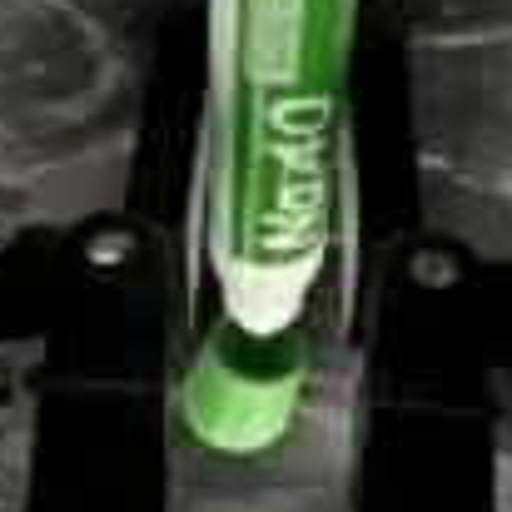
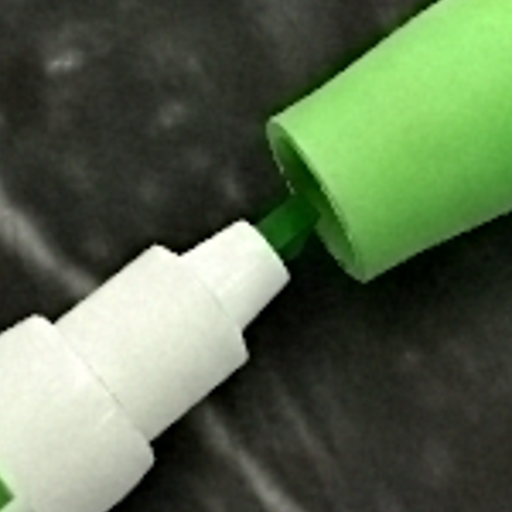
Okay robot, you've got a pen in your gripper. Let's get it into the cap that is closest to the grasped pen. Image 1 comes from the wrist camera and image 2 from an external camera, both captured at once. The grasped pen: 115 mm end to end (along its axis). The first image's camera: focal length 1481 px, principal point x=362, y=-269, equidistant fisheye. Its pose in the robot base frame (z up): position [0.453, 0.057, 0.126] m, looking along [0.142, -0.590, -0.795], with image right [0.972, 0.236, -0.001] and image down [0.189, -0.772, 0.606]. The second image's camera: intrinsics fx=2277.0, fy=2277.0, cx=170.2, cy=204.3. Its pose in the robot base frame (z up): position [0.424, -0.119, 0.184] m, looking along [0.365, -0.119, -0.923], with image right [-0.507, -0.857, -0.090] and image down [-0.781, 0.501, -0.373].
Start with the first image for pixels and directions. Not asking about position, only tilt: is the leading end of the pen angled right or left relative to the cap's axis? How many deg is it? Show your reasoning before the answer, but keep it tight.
Leading end at x=259, y=338
50 mm back along its center line: x=272, y=156
If it were straight, that would be at x=329, y=163
The difference has a component of 55.6 px left
At about 7.54 px/mm, that's 55.6 / 7.54 = 7.4 mm
Its tail end leans asin(7.4 / 50) = 9° that way, so its leading end points right
Answer: Right, 9 degrees
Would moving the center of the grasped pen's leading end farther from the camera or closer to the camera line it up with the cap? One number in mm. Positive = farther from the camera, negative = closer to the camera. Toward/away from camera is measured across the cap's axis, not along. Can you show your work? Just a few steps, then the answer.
The first image: leading end at x=259, y=338, cap at x=259, y=343
The second image: leading end at x=310, y=208, cap at x=314, y=202
Let g be the gap along the axis, d the offset away from the first image's camera, and s the offset to the right in the first image
s ≈ -0.2 mm
In the first image it looks 0.7 mm out along the axis: 0.5 g + 0.86 d = 0.7
In the second image it looks 0.6 mm out along the axis: 0.99 g + 0.17 d + 0.01 s = 0.6
Solving: g = 0.5 mm, d = 0.5 mm
Answer: -0.5
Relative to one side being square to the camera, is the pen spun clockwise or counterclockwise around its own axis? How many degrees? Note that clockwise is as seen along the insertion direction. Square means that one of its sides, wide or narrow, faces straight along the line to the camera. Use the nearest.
Unclear from this view: probably between 6 degrees clockwise and 25 degrees counterclockwise. I'd look again from closer, or from another side.
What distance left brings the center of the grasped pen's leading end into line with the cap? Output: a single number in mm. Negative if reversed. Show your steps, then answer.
Leading end at x=259, y=338, cap at x=259, y=343
Gap along the axis ≈ 0.5 mm
Pushed straight in, it lands at x=259, y=340
Its miss has a component of 1.4 px left
Scale that way ≈ 6.32 px/mm
Offset = 1.4 / 6.32 = 0.2 mm
Answer: -0.2
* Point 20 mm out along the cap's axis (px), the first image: x=284, y=281
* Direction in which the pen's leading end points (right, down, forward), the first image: [-0.09, 0.80, 0.60]
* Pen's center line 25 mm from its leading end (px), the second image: x=76, y=399
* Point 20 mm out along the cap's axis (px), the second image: x=106, y=325
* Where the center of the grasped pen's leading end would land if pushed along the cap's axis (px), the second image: x=315, y=205
